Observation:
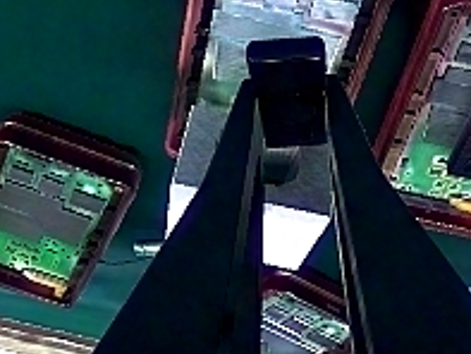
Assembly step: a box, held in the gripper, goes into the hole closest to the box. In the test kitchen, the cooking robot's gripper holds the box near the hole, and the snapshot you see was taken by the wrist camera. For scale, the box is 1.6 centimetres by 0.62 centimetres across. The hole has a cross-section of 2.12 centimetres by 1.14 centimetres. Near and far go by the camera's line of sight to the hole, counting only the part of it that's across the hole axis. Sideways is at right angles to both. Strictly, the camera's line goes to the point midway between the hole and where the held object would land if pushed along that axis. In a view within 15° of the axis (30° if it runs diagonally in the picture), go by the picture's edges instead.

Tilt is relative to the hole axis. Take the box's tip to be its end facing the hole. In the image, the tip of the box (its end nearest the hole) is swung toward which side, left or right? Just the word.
right

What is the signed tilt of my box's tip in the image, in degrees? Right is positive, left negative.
12°

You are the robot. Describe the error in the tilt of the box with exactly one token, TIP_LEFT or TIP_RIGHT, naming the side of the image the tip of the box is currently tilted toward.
TIP_RIGHT

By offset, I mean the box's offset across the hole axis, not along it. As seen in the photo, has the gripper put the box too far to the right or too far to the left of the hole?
It has put it too far to the right.

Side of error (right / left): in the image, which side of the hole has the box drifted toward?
Right

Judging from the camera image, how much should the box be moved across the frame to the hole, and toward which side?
7.4 mm toward the left

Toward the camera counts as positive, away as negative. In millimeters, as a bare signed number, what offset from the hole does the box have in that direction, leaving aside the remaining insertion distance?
-7.6

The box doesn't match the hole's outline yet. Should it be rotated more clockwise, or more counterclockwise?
It should be rotated more clockwise.

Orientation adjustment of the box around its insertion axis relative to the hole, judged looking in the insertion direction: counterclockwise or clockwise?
clockwise

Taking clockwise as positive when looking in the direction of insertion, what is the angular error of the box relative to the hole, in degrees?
-12°

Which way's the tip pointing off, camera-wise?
Away from the camera.
